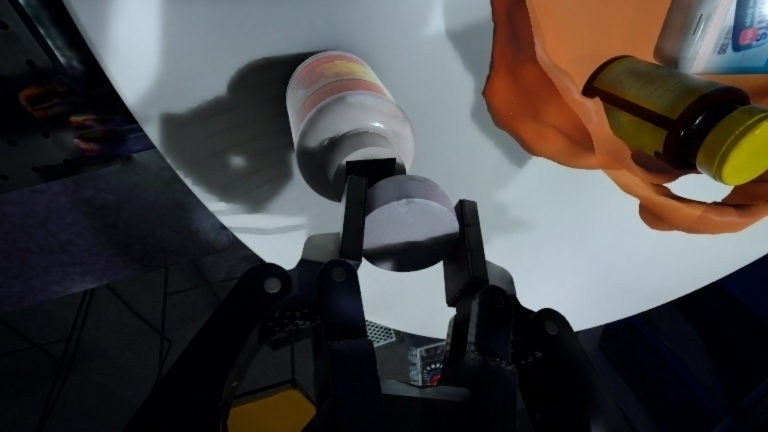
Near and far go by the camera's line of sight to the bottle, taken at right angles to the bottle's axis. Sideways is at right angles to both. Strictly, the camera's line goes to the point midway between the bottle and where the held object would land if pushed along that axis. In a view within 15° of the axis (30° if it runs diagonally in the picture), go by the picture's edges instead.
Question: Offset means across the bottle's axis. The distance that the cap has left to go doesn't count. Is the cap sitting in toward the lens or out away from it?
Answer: out
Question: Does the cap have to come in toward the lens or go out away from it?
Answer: in
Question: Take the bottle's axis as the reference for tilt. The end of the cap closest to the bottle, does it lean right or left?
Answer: It leans right.
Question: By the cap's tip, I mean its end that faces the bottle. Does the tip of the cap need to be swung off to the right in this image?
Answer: No.
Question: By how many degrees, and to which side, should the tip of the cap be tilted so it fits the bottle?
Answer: 12.8° to the left
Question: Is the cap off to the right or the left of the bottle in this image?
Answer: The right
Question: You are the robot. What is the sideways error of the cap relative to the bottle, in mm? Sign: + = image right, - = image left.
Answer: +7.4 mm
